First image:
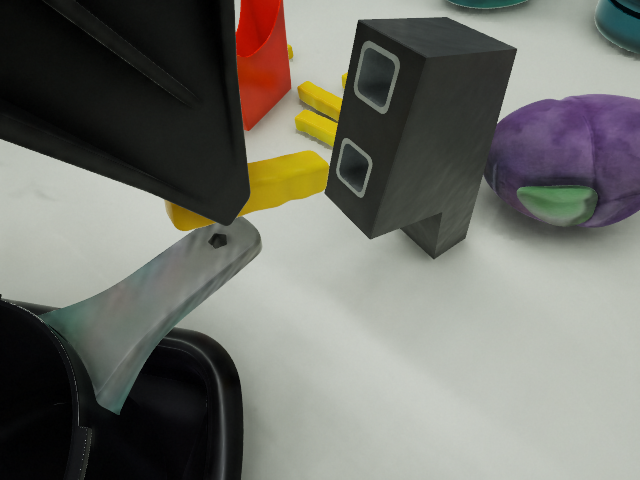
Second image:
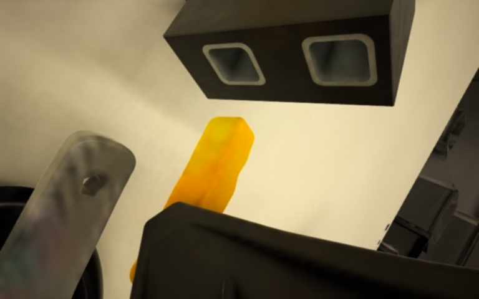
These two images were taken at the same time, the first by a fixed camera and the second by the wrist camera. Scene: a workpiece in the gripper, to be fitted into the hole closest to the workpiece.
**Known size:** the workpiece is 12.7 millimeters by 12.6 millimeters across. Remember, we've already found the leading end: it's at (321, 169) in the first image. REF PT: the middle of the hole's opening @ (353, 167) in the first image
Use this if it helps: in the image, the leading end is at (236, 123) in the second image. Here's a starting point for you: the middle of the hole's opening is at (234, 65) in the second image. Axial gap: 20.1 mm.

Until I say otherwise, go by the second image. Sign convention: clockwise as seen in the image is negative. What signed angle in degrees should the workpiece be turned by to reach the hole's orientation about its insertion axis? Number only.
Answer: -3
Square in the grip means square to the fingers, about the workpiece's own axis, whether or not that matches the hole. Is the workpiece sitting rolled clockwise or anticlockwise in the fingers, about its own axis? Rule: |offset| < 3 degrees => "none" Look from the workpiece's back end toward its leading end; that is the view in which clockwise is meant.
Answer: clockwise
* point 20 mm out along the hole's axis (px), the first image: (310, 178)
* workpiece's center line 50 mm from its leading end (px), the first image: (179, 205)
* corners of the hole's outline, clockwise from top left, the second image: (205, 49), (244, 46), (261, 81), (225, 81)
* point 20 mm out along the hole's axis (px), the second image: (210, 111)
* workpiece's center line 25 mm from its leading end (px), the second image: (202, 194)
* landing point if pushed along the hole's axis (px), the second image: (258, 76)
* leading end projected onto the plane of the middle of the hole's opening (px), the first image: (365, 158)
